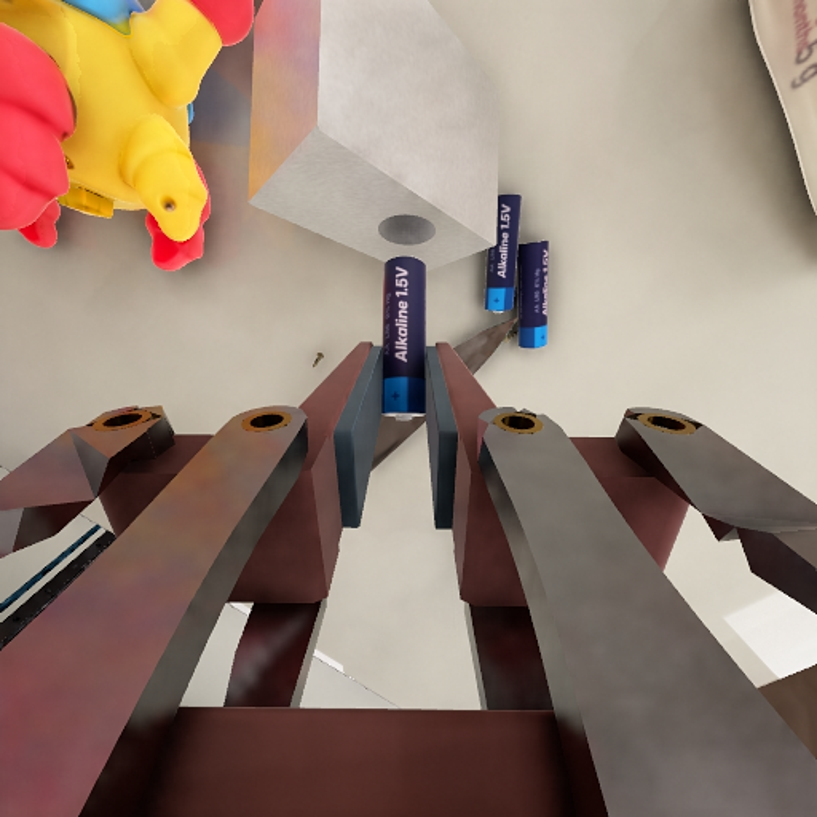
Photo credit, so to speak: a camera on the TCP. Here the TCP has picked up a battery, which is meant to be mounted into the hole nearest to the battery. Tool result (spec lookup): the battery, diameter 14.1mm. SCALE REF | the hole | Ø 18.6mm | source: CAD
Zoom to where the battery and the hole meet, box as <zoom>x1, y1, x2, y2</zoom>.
<zoom>270, 150, 590, 470</zoom>
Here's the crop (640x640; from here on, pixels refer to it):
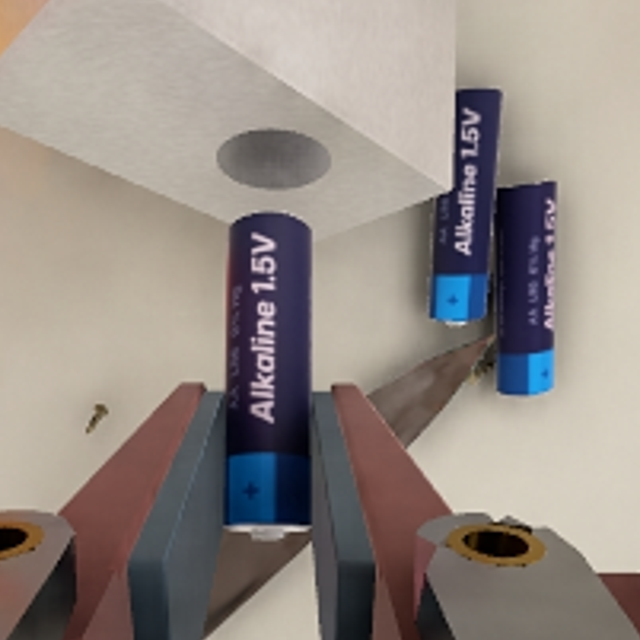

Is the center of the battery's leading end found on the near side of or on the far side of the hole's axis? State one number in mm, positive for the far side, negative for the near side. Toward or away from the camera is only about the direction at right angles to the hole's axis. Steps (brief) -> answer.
Leading end at (269, 232), hole at (273, 161)
Gap along the axis ≈ 11.0 mm
Pushed straight in, it lands at (271, 166)
Its miss has a component of 4.7 px to the far side
Scale that way ≈ 3.21 px/mm
Offset = 4.7 / 3.21 = 1.5 mm
=> 1.5

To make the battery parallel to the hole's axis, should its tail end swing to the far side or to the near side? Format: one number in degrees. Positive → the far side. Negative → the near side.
6

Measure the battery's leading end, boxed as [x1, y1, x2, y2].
[226, 209, 312, 253]

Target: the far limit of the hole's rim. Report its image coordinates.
(272, 189)

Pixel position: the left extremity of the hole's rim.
(216, 159)

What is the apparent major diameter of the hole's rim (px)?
115 px

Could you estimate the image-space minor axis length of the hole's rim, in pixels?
60 px

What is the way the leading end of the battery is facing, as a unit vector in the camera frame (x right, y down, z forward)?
[0.01, -0.99, 0.12]

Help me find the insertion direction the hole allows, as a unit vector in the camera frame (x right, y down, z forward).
[0.03, -1.00, 0.02]
